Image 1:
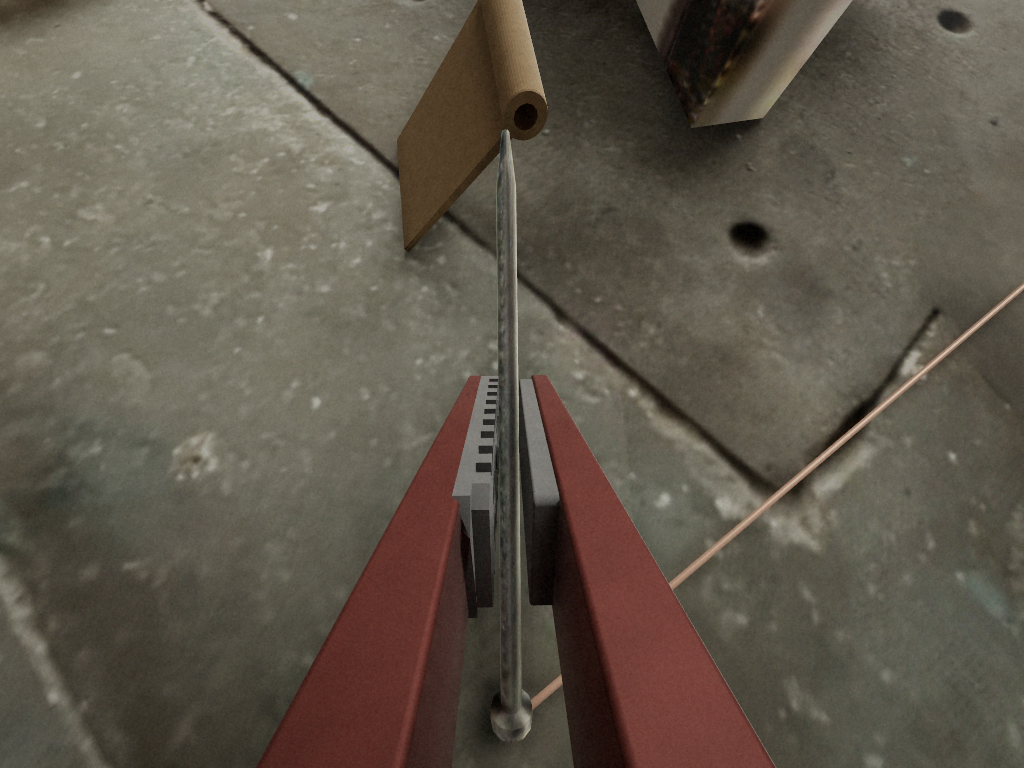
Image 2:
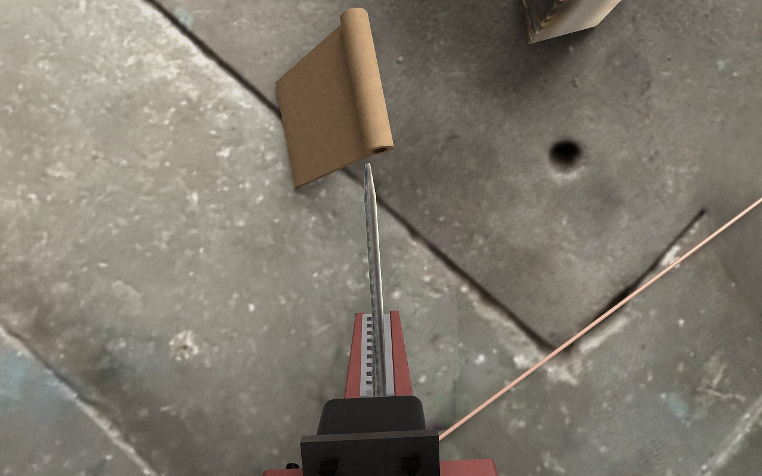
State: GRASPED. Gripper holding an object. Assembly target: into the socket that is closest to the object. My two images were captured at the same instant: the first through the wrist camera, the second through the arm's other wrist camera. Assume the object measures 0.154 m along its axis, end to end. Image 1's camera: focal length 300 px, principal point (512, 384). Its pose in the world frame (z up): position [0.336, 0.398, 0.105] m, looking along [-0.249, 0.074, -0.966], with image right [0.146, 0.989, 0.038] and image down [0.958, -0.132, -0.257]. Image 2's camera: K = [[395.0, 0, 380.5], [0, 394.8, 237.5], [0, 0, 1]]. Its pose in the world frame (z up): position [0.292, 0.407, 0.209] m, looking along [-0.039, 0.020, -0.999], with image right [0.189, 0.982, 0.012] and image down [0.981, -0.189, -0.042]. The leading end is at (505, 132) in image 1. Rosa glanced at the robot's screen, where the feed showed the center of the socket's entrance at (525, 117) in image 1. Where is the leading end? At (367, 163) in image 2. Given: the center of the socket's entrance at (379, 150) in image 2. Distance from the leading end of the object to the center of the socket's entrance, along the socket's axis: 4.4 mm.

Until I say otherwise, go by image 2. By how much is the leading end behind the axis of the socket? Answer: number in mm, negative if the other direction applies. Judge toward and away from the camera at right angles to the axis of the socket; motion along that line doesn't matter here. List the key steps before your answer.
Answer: Image 2: leading end at (367, 163), socket at (379, 150)
Image 1: leading end at (505, 132), socket at (525, 117)
Let g be the gap along the axis, d the offset away from image 2's camera, and s the offset to the right in image 2
s ≈ -6.0 mm
In image 2 it looks 4.2 mm out along the axis: 0.97 g + 0.25 d = 4.2
In image 1 it looks 1.3 mm out along the axis: 0.58 g + 0.79 d + 0.22 s = 1.3
Solving: g = 4.3 mm, d = 0.2 mm
Answer: 0.2
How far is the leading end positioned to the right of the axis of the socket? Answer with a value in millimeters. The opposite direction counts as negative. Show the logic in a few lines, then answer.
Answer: Leading end at (367, 163), socket at (379, 150)
Gap along the axis ≈ 4.4 mm
Pushed straight in, it lands at (365, 153)
Its miss has a component of 14.5 px to the left
Scale that way ≈ 2.41 px/mm
Offset = 14.5 / 2.41 = 6.0 mm
Answer: -6.0
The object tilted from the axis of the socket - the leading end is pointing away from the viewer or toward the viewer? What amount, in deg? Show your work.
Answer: If it were straight, the object would be seen about 77° from end-on
It's seen about 92° from end-on
Its rear end leans 92 - 77 = 15° away from the viewer, so its leading end points toward the viewer
Answer: Toward, 15°
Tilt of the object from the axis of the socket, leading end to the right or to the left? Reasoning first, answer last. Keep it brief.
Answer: Leading end at (367, 163)
50 mm back along its center line: (375, 277)
If it were straight, that would be at (390, 282)
The difference has a component of 15.2 px to the left
At about 2.34 px/mm, that's 15.2 / 2.34 = 6.5 mm
Its rear end leans asin(6.5 / 50) = 7° that way, so its leading end points to the right
Answer: Right
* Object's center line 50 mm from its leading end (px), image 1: (507, 325)
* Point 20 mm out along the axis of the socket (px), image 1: (538, 177)
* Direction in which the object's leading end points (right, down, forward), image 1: [-0.01, -1.00, -0.01]
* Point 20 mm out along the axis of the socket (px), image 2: (389, 197)
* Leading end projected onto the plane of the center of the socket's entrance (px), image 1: (503, 120)
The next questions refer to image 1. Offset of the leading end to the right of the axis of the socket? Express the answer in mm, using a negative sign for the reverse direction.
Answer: -5.9
